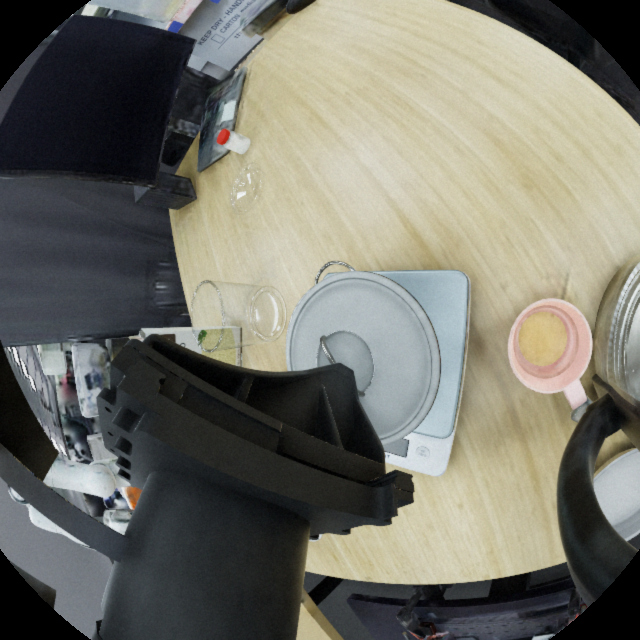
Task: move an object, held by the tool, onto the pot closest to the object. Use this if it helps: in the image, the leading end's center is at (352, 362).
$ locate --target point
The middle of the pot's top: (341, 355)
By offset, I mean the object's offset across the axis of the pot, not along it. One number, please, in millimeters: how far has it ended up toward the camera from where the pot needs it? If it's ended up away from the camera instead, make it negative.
+19.1 mm
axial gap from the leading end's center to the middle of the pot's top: 16.4 mm
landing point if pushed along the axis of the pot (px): (364, 358)
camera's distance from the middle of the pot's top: 20.8 cm

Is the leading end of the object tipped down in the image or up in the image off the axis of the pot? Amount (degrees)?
down, 1 degree

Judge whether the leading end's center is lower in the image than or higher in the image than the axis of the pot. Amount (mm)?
lower, 7.3 mm

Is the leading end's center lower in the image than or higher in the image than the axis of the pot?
lower
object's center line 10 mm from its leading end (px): (344, 364)
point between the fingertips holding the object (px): (341, 369)
